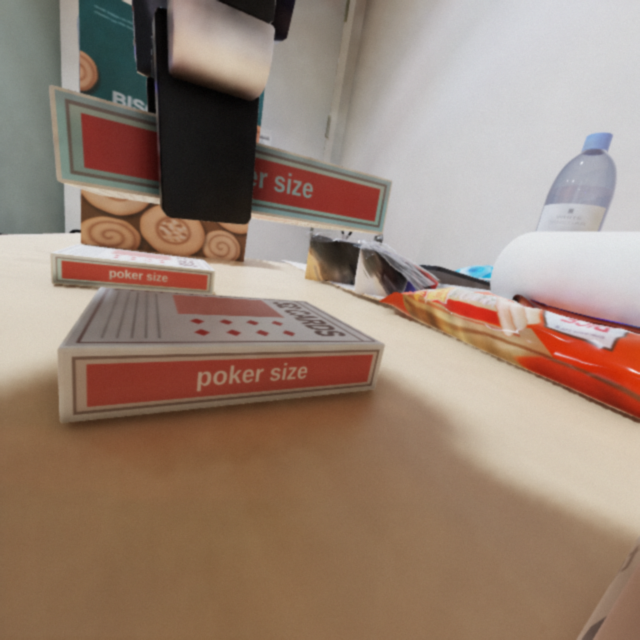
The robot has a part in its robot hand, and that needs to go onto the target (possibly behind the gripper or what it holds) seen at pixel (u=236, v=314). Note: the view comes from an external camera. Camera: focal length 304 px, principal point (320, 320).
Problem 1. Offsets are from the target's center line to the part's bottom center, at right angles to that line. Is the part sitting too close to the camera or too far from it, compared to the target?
Too far

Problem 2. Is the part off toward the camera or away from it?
away

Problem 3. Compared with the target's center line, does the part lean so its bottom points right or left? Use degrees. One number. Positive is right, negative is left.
2

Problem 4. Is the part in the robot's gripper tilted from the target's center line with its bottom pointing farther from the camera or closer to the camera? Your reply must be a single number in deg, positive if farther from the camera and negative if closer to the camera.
1

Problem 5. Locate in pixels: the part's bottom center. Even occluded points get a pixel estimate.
(234, 214)

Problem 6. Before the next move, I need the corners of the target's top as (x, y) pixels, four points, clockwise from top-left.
(98, 286), (307, 300), (387, 344), (53, 348)

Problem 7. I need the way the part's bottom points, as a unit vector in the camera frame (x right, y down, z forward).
[-0.14, 0.95, 0.27]

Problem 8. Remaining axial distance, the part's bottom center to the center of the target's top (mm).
35 mm

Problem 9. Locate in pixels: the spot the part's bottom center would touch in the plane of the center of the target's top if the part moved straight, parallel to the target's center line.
(225, 305)
